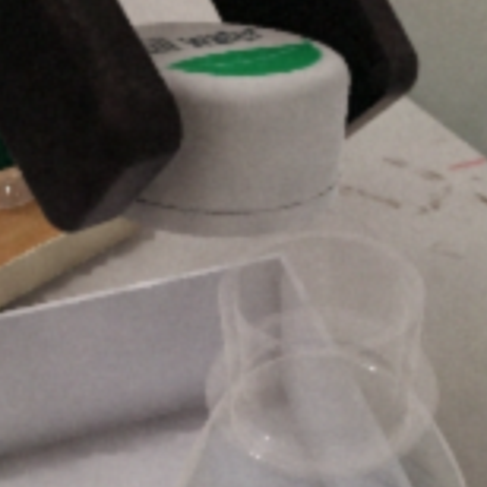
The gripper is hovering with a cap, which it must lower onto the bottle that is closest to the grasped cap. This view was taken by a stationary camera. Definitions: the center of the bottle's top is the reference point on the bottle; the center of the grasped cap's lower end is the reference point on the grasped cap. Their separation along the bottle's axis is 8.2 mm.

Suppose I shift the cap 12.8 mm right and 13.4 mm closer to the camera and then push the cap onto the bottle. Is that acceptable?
No. Swing the cap's top 8° left and 6° closer to the camera, pivoting on its leading end. Then make that move, and guide it straight on.
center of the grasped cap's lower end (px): (213, 179)
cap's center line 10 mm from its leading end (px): (216, 102)
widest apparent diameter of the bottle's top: 209 px
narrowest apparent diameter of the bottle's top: 128 px
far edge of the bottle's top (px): (311, 228)
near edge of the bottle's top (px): (331, 357)
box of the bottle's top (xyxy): [217, 228, 426, 357]
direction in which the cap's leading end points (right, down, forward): [-0.07, 0.81, 0.58]
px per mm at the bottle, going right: 8.1
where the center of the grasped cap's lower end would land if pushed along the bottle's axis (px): (219, 232)
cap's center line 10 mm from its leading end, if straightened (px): (204, 105)
